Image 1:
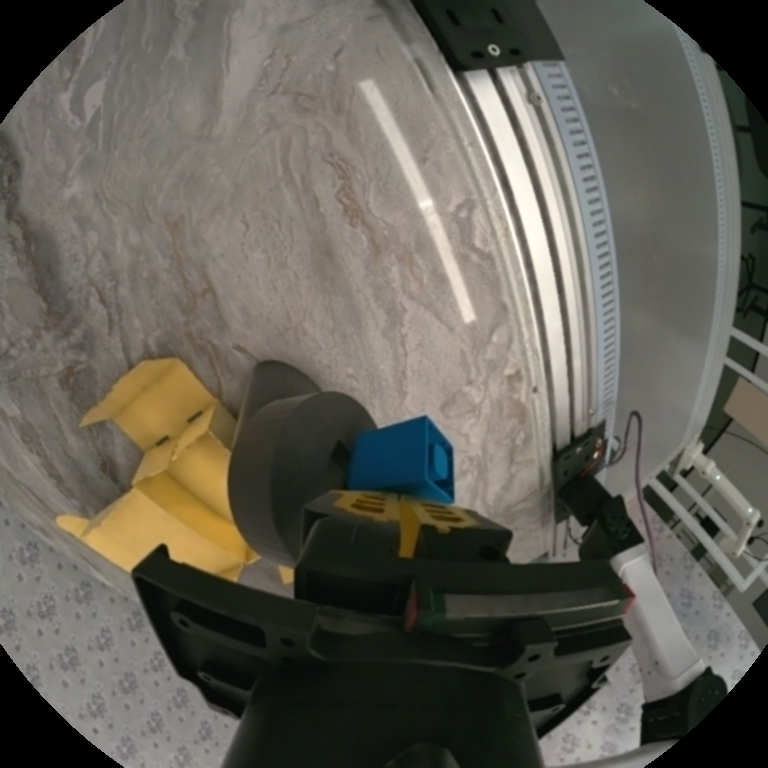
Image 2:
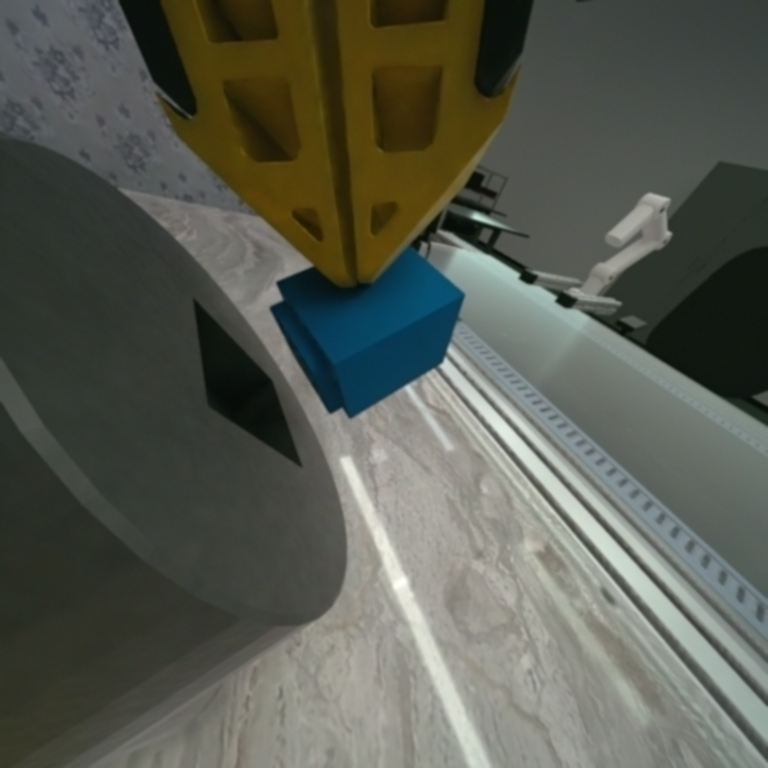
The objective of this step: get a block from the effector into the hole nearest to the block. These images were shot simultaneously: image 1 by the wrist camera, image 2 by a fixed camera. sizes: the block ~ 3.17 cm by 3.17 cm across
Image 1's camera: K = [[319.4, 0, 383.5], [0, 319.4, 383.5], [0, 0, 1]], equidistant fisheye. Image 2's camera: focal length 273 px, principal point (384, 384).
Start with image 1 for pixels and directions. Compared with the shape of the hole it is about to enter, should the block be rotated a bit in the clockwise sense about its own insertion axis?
Yes
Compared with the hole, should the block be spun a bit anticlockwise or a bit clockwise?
clockwise
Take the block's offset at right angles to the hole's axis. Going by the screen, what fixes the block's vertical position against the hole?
Bring it lower
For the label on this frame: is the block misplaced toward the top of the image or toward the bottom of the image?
Top
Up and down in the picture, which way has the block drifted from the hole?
Up
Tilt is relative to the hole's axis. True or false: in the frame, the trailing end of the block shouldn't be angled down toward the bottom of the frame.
False
